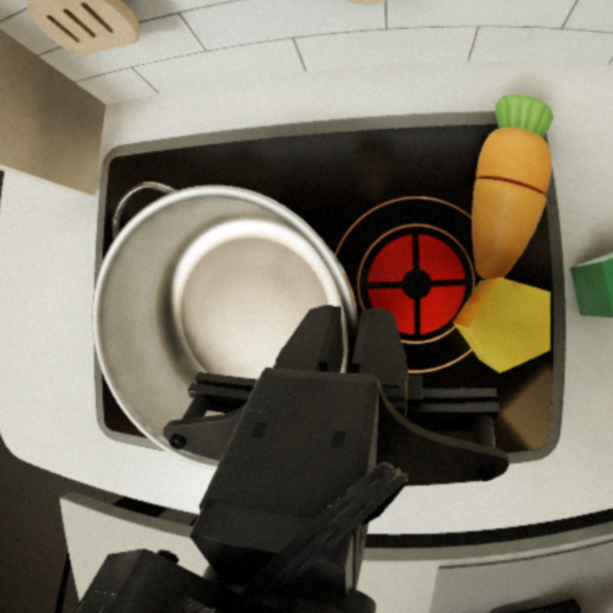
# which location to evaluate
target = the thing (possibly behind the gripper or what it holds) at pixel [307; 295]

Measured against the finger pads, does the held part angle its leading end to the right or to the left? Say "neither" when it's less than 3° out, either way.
neither
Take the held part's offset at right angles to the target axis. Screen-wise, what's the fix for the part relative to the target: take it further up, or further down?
Take it further up on the screen.
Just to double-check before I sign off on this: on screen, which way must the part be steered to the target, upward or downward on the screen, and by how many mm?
Upward, 11.5 mm
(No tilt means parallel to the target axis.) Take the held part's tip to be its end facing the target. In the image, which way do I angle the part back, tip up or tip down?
Tip down
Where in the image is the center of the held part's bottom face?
[251, 318]
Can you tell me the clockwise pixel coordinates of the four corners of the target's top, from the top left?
[109, 157], [533, 121], [547, 448], [104, 429]
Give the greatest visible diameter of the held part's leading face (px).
187
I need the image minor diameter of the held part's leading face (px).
174
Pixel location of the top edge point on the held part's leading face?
[248, 222]
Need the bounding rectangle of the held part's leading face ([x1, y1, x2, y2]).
[169, 222, 346, 407]
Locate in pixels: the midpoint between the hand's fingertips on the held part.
[353, 329]
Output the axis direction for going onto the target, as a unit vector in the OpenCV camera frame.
[0.25, 0.17, 0.95]
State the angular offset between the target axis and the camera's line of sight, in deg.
10
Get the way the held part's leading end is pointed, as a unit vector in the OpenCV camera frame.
[0.30, 0.06, 0.95]
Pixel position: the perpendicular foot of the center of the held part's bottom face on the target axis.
[304, 295]
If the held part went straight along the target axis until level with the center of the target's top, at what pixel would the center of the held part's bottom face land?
[257, 317]
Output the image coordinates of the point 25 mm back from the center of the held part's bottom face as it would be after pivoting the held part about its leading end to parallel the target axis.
[234, 320]
